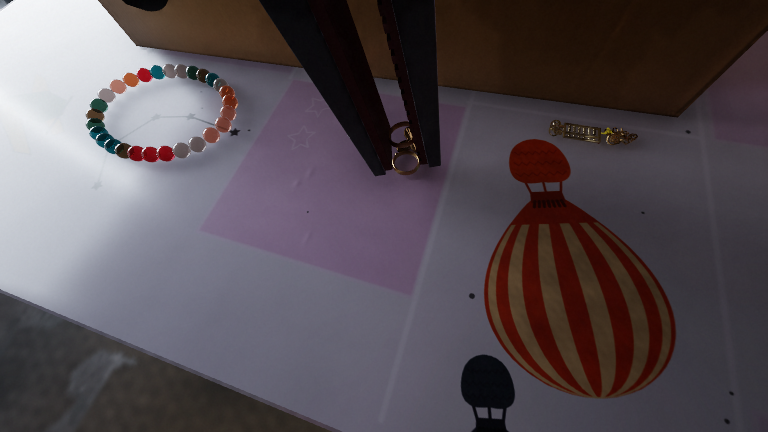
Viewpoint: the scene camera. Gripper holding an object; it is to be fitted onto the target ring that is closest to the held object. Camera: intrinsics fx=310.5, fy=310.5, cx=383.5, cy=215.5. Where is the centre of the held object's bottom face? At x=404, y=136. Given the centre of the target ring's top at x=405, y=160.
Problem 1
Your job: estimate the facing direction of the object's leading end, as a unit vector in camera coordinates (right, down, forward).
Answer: [0.25, 0.48, 0.84]
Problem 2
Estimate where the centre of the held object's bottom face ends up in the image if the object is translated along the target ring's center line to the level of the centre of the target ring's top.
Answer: x=405, y=160
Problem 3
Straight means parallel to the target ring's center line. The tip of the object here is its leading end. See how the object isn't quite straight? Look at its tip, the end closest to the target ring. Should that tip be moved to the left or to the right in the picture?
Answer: Left
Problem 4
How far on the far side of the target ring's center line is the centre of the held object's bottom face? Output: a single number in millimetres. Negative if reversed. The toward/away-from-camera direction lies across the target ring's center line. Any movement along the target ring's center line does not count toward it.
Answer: 0.1
